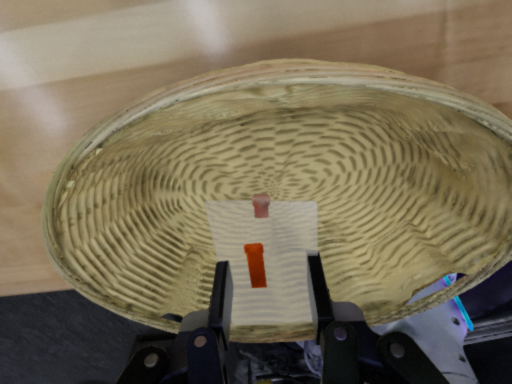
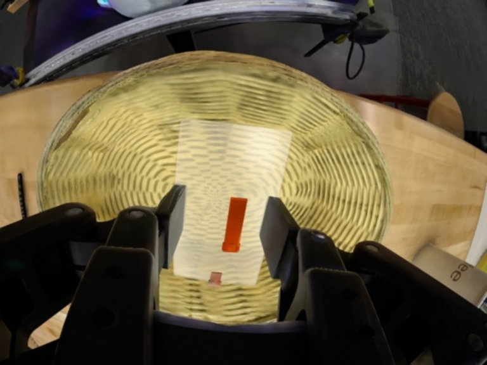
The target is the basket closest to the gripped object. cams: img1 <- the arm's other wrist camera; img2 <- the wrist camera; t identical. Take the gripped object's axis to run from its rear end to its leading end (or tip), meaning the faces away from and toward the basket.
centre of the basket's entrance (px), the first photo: (276, 247)
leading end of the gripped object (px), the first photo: (268, 269)
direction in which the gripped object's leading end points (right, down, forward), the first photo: [0.04, -0.56, 0.83]
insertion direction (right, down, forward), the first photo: [0.01, -0.61, 0.79]
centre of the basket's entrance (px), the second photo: (211, 232)
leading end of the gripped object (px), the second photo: (223, 216)
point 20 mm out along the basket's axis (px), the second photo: (210, 253)
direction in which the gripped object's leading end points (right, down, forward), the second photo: [-0.11, -0.31, 0.94]
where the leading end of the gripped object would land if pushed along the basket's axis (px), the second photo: (223, 213)
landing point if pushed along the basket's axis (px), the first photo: (268, 263)

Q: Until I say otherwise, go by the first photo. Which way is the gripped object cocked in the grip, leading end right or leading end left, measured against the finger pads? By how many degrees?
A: Can't tell exactly from this view: somewhere between 12 degrees left and 38 degrees right. I'd look again from closer, or from another side.

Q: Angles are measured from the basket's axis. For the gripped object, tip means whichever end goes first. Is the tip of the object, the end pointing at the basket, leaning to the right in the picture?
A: Yes

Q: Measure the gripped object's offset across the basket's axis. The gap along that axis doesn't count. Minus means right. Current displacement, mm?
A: 4.2 mm

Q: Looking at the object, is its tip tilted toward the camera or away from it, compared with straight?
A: away

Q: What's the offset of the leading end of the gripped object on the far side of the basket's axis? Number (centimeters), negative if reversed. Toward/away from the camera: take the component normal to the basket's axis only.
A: +1.18

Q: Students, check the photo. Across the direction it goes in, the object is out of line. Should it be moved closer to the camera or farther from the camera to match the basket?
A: Closer

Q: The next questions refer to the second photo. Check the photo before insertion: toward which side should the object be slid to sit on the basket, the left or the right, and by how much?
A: The left, 5.7 mm
